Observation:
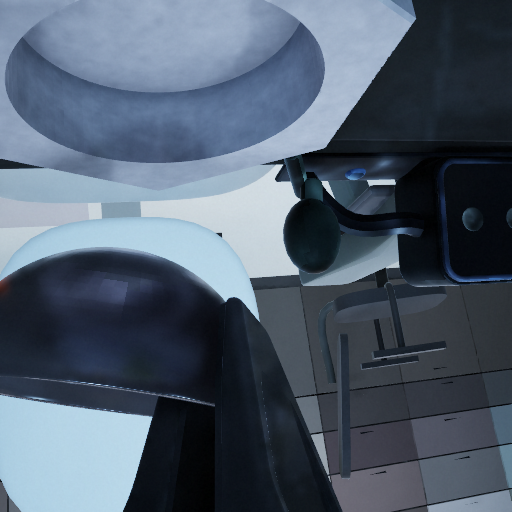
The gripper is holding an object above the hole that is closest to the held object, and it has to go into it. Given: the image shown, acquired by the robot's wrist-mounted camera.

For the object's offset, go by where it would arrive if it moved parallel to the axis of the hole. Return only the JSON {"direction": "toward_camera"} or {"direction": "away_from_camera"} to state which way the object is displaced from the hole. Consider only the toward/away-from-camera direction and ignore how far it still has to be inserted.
{"direction": "away_from_camera"}
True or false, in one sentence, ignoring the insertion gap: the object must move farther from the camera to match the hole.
False, it must not move farther from the camera.
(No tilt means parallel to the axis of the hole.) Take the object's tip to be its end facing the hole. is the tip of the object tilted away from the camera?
yes
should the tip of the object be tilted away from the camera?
no
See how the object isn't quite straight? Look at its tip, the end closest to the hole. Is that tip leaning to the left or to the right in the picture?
Right
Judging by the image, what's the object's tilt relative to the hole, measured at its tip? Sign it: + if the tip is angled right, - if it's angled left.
14°
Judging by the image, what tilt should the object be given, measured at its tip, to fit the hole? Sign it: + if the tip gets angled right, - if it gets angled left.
-14°
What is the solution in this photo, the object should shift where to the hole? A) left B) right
B
